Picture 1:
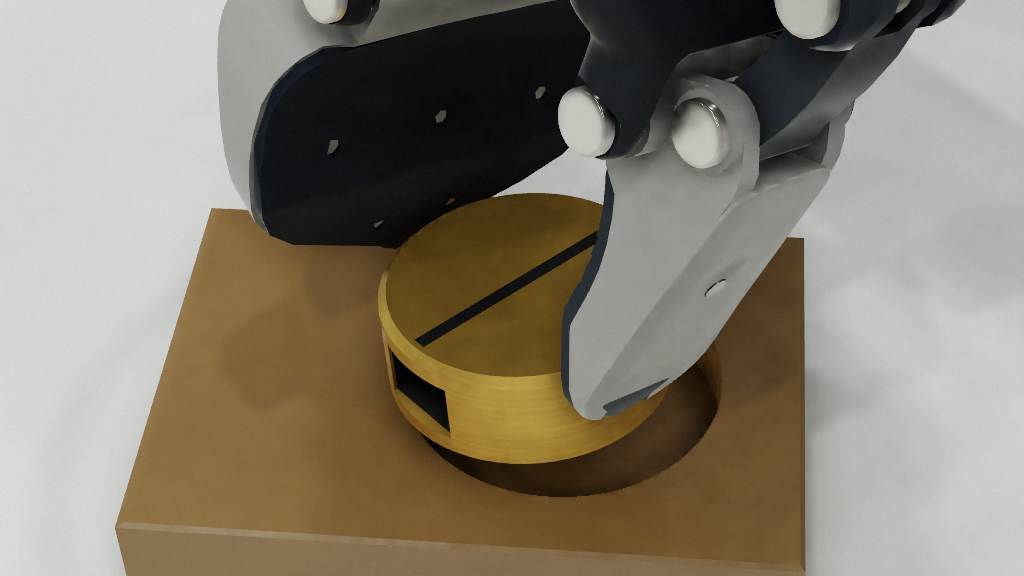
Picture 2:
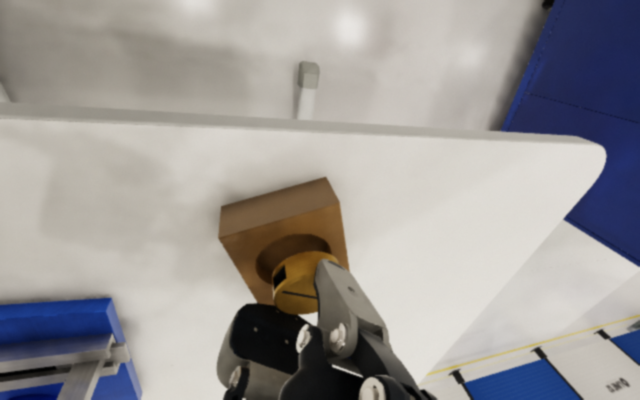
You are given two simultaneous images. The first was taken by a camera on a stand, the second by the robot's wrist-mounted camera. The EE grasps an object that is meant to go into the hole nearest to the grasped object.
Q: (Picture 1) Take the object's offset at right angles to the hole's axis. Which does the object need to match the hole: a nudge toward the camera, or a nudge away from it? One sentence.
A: It needs a nudge away from the camera.

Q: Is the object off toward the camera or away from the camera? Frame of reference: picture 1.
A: toward the camera

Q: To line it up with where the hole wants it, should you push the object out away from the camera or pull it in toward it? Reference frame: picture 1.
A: Push out

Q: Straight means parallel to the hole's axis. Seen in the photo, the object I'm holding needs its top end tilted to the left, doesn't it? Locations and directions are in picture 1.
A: No

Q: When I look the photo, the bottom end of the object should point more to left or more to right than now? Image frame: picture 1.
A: left

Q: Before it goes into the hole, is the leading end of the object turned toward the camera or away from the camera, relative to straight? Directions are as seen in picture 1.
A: toward

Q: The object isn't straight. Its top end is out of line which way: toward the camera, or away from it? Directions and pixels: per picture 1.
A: away

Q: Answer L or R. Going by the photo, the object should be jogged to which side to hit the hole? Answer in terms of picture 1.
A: R

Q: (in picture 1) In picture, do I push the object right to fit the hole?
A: Yes

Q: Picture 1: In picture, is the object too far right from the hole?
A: No
